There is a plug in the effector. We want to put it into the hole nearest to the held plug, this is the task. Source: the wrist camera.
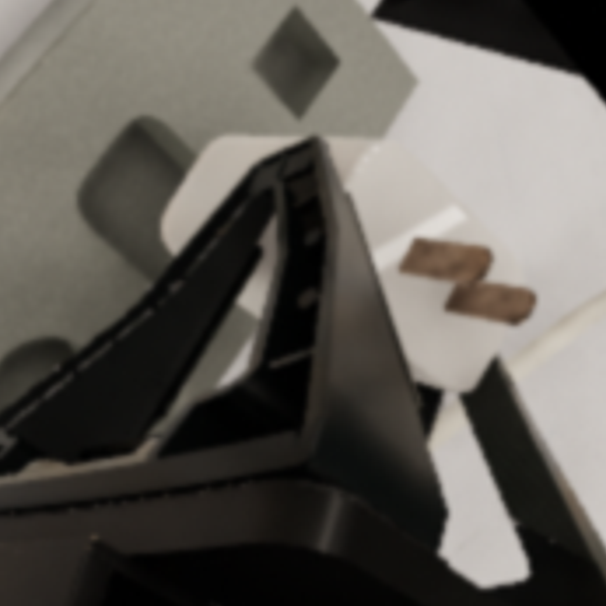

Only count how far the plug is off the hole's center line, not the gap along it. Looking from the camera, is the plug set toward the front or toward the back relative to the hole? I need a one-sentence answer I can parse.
It is set toward the back.
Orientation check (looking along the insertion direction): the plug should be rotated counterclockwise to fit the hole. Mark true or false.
False
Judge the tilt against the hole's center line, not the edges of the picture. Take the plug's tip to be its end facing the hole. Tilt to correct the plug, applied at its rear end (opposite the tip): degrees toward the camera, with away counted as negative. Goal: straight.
-3°
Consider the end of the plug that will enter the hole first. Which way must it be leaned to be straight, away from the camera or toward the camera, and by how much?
Toward the camera, 3°
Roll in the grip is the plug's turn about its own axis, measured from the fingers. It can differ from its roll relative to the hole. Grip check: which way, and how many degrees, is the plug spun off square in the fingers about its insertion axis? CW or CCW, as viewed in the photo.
CCW 5°
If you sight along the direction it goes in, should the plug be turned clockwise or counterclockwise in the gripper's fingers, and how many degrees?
Clockwise, 5 degrees
